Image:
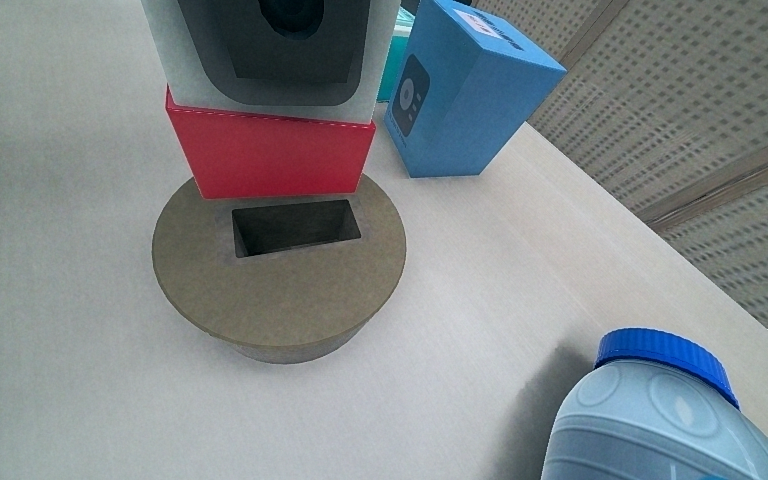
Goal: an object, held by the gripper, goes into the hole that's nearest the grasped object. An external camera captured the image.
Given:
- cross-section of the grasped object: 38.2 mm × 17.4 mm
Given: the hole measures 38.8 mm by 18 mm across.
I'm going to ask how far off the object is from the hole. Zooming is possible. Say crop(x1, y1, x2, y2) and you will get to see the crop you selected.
crop(160, 50, 470, 360)
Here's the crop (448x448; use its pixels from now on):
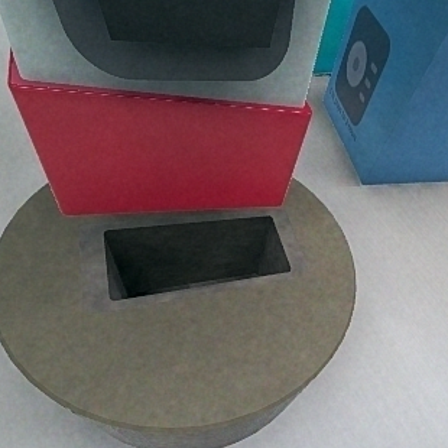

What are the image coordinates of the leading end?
[180, 178]

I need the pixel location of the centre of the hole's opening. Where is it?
[202, 252]

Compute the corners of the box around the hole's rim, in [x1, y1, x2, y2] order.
[103, 215, 292, 301]

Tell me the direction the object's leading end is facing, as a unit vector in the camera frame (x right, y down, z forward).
[-0.32, 0.53, 0.78]

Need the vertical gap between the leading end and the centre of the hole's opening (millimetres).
17.1

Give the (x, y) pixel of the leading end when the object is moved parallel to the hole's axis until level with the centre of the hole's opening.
[184, 231]

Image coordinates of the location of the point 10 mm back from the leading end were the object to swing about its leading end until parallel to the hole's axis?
[176, 134]

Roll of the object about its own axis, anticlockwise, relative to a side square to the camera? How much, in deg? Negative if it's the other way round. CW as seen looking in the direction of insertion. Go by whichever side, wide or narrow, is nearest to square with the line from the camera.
8

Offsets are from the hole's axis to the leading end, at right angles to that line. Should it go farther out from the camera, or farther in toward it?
Farther in toward the camera, 5.9 mm.

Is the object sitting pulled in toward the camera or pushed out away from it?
Pushed out away from the camera, 5.9 mm.

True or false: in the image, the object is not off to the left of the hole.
False
